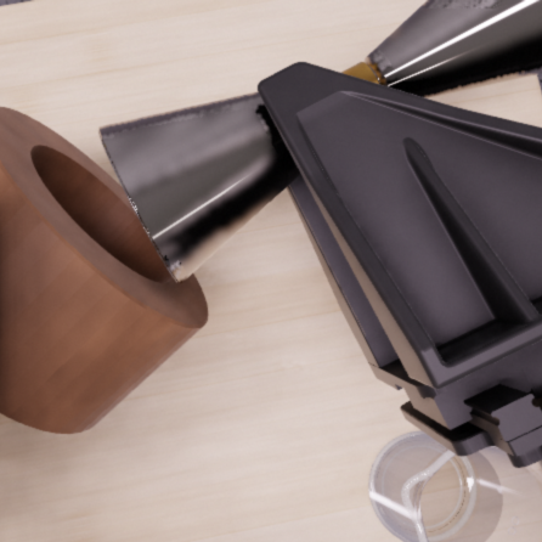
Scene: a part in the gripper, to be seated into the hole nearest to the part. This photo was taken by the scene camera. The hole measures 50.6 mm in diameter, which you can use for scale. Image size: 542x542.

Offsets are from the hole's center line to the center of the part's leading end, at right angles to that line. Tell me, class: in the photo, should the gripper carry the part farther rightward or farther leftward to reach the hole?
It should carry it farther leftward.
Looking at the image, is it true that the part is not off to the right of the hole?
No
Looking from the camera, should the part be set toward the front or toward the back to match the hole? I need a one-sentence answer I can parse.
It should be set toward the back.
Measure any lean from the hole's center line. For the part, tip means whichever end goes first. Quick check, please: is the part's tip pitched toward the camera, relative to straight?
Yes
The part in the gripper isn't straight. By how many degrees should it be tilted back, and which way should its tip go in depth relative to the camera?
8°, tip away from the camera
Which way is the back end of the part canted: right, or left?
It's canted right.
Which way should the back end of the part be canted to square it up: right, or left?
It should be canted left.
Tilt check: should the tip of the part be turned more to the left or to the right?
right
